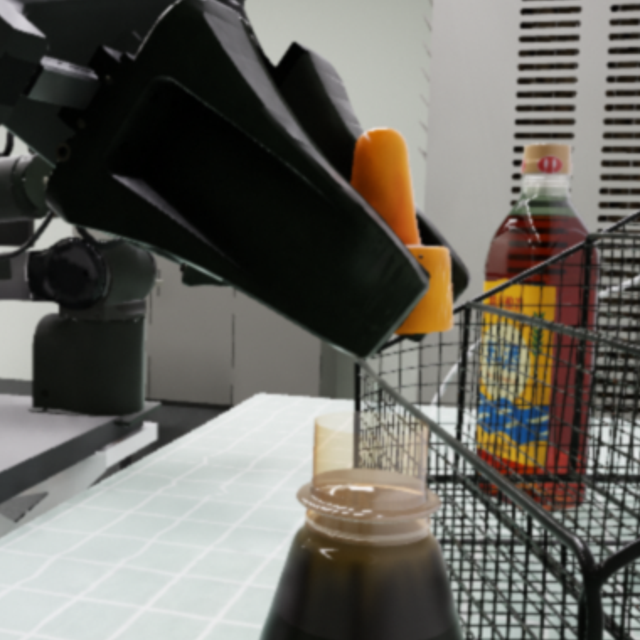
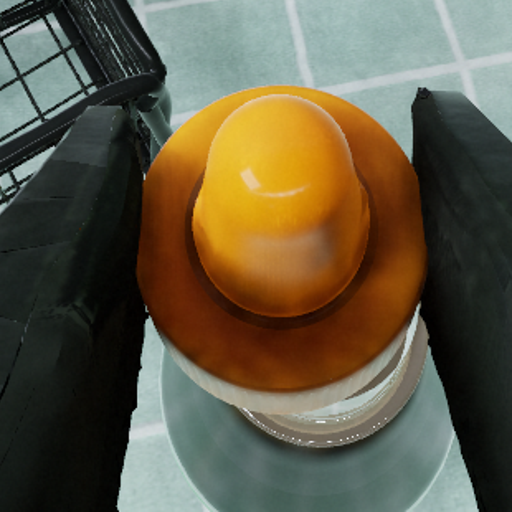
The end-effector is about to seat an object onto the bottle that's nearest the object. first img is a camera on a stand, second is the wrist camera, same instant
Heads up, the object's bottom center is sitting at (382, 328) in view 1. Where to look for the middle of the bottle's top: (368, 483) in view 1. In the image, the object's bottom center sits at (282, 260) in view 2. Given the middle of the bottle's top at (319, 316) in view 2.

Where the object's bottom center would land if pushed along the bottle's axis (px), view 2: (281, 318)
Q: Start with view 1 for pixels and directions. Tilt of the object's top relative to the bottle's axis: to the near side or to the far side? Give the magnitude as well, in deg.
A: Far side, 1°
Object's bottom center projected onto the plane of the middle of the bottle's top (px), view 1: (376, 477)
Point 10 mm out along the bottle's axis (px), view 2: (321, 301)
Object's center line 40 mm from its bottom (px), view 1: (381, 149)
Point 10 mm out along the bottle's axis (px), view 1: (370, 439)
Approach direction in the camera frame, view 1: [-0.03, 1.00, 0.10]
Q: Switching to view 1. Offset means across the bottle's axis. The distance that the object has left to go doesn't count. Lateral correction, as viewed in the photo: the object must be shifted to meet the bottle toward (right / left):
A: Left
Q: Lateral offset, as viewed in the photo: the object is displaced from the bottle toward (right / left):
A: Right
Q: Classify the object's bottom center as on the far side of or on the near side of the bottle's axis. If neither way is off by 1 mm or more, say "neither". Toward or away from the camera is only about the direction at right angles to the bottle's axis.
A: Far side
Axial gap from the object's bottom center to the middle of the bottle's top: 34.2 mm
